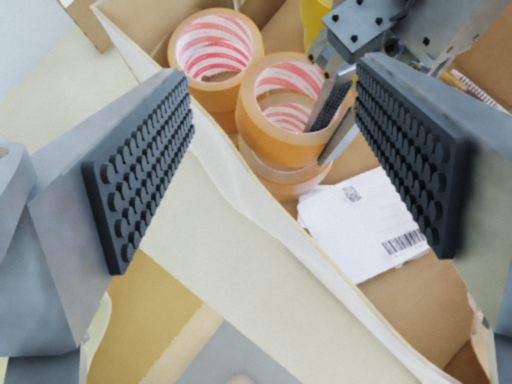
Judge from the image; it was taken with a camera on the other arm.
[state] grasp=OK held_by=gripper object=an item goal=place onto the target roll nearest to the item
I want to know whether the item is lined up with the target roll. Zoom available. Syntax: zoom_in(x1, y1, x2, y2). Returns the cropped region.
zoom_in(230, 50, 410, 230)
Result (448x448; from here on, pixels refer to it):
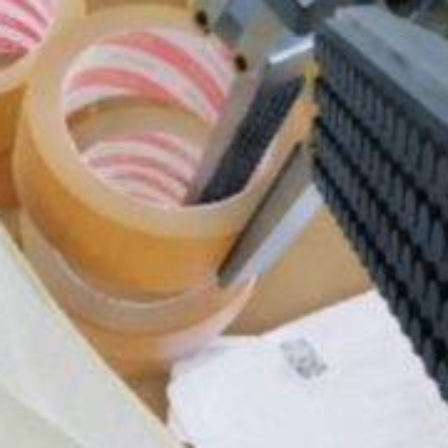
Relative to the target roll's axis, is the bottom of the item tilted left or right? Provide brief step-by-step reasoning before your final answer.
Bottom at [146, 174]
30 mm back along its center line: [166, 124]
If it were straight, that would be at [146, 137]
The difference has a component of 19.5 px right
At about 2.89 px/mm, that's 19.5 / 2.89 = 6.7 mm
Its back end leans asin(6.7 / 30) = 13° that way, so its bottom points left
Answer: Left
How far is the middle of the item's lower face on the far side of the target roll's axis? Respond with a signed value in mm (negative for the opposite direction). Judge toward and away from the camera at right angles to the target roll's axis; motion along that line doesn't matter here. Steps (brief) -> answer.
Bottom at [146, 174], target roll at [142, 216]
Gap along the axis ≈ 38.8 mm
Pushed straight on, it lands at [145, 216]
Its miss has a component of 0.1 px to the far side
Scale that way ≈ 2.27 px/mm
Offset = 0.1 / 2.27 = 0.0 mm
Answer: 0.0
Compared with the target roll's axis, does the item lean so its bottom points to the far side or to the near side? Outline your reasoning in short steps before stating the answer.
Bottom at [146, 174]
30 mm back along its center line: [166, 124]
If it were straight, that would be at [146, 137]
The difference has a component of 13.8 px to the far side
At about 2.61 px/mm, that's 13.8 / 2.61 = 5.3 mm
Its back end leans asin(5.3 / 30) = 10° that way, so its bottom points to the near side
Answer: Near side
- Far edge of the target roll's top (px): [142, 104]
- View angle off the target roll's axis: 23°
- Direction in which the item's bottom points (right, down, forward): [-0.16, 0.43, 0.89]
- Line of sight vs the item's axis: 38°
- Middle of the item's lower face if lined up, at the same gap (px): [142, 175]
